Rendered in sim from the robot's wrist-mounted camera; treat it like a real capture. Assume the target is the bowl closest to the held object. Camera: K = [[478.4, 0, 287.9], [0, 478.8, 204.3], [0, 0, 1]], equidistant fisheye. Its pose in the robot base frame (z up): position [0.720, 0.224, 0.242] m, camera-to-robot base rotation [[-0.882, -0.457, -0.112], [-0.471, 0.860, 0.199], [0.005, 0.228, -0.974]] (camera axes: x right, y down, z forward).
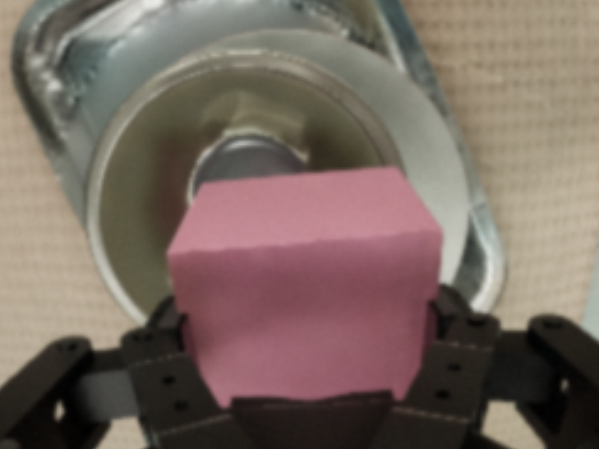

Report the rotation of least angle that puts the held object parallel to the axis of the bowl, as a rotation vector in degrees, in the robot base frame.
[7, 4, 0]
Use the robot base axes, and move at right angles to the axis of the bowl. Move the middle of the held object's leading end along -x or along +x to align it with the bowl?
+x
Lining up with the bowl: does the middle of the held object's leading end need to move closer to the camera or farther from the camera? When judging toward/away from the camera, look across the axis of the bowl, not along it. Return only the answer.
Closer
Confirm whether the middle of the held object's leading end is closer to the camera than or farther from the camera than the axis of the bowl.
Farther
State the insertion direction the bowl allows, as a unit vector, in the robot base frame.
[0.00, 0.00, -1.00]
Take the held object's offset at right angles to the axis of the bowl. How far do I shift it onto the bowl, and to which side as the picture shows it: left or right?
25.3 mm to the left
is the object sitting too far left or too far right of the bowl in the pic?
too far right
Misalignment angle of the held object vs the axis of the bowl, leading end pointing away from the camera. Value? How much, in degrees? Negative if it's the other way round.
-8
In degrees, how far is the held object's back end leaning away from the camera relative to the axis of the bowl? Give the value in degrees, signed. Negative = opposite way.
8
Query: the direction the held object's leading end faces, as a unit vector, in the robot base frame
[0.06, -0.13, -0.99]
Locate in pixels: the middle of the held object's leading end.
(304, 261)
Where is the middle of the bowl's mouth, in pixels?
(242, 222)
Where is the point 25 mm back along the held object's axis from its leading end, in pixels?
(306, 296)
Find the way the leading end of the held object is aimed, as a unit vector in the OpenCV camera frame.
[0.00, -0.36, 0.93]
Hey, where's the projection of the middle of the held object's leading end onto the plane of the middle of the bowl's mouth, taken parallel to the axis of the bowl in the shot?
(303, 251)
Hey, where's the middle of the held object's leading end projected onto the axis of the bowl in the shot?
(239, 230)
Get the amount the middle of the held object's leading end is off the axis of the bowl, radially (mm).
27.3
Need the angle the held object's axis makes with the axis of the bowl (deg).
8
